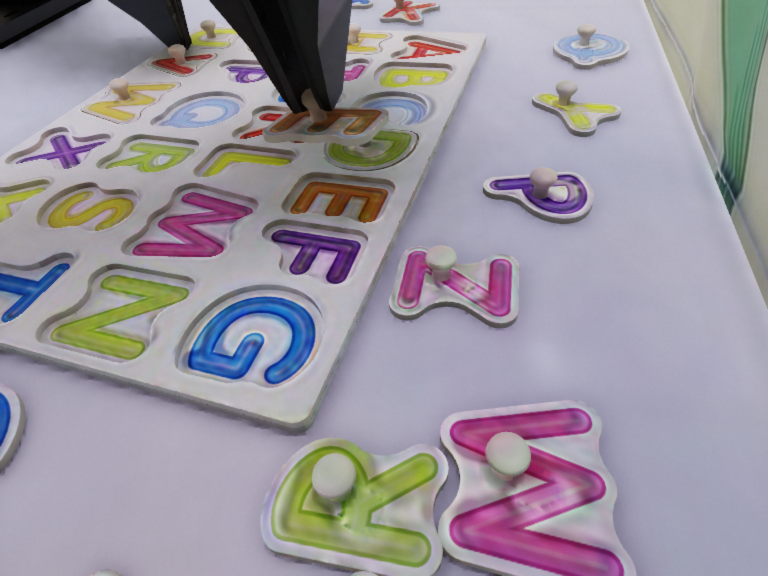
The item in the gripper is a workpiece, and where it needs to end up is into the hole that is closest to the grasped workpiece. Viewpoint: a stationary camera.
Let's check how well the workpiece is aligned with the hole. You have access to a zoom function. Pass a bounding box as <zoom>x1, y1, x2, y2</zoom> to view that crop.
<zoom>200, 60, 440, 300</zoom>
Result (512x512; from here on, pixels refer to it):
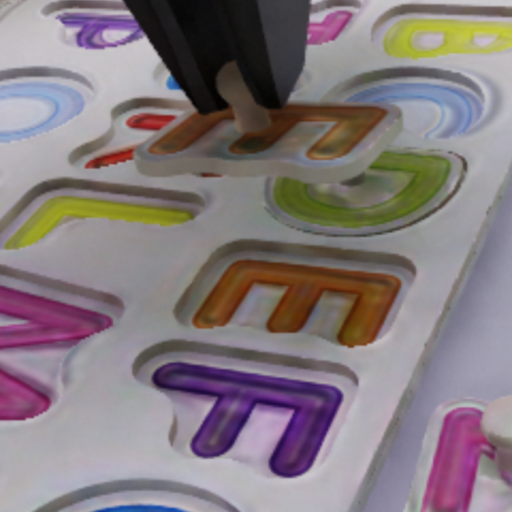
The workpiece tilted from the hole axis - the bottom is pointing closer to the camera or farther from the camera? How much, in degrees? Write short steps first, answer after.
Bottom at (271, 147)
10 mm back along its center line: (261, 92)
If it were straight, that would be at (262, 94)
The difference has a component of 3.4 px farther from the camera
At about 2.54 px/mm, that's 3.4 / 2.54 = 1.3 mm
Its back end leans asin(1.3 / 10) = 7° that way, so its bottom points closer to the camera
Answer: 7° closer
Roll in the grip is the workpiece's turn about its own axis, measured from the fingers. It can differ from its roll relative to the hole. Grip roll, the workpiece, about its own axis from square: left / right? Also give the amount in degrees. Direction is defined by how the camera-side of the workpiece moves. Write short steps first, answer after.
Across its bottom, its midline runs from (166, 143) to (384, 151)
Square in the fingers, that would run from (167, 142) to (383, 152)
So it's rolled about 2° right
Answer: 2° right
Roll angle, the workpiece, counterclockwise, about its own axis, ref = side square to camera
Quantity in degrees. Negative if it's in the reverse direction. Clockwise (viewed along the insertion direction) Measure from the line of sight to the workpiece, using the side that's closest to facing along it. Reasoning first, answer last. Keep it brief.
Across its bottom, its midline runs from (166, 143) to (384, 151)
Square to the camera, that would run from (149, 166) to (391, 127)
So it's rolled about 29° clockwise
Answer: -29
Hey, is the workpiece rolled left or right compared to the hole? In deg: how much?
4° left
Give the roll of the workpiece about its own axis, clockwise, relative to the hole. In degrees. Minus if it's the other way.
4
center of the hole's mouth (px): (295, 288)
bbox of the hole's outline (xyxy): [175, 239, 417, 346]
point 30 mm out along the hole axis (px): (272, 154)
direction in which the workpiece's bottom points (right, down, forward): [0.11, 0.78, 0.62]
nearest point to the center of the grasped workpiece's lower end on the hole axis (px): (271, 147)
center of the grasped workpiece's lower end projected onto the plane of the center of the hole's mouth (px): (295, 289)
